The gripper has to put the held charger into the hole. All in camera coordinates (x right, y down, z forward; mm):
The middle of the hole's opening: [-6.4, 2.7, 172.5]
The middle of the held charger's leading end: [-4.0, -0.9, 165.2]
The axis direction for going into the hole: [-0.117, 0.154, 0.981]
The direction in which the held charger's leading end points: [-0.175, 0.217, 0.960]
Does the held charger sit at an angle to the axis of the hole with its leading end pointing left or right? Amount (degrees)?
left, 3°

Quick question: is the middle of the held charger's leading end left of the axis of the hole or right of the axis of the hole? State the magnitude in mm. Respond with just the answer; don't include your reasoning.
right, 1 mm

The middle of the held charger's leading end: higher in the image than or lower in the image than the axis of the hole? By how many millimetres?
higher, 2 mm

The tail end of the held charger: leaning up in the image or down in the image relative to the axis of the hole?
up
